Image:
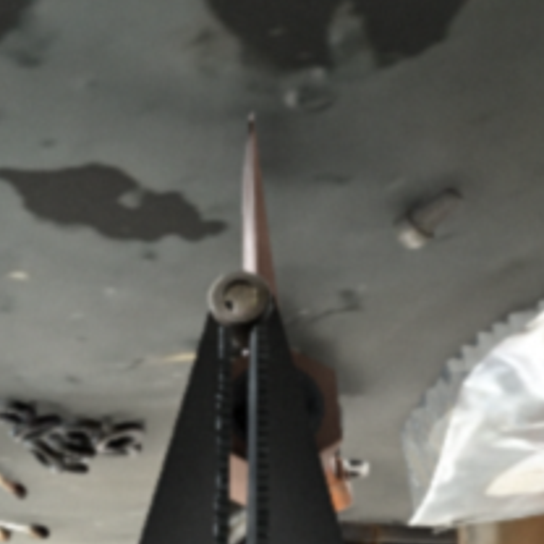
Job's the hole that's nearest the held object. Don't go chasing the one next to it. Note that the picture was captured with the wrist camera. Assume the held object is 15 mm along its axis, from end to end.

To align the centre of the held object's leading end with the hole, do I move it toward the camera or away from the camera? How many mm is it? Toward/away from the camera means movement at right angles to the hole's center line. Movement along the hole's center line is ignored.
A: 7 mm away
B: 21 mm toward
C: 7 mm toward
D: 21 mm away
C

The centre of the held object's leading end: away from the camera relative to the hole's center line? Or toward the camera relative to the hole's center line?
Away

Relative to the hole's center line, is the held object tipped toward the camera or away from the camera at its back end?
Toward

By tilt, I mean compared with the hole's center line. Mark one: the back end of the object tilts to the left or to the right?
left

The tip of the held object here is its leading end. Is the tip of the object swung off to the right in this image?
Yes.

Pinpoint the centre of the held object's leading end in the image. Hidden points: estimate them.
(251, 338)

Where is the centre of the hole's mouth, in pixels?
(274, 406)

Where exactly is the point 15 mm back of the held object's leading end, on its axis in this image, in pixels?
(240, 296)

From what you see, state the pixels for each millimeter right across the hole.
8.9

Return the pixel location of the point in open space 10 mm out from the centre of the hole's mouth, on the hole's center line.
(285, 374)

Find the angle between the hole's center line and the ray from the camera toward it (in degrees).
20.4°

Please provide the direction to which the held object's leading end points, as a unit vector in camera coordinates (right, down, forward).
[0.12, 0.53, 0.84]

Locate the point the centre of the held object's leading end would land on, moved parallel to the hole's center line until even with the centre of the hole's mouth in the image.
(250, 342)
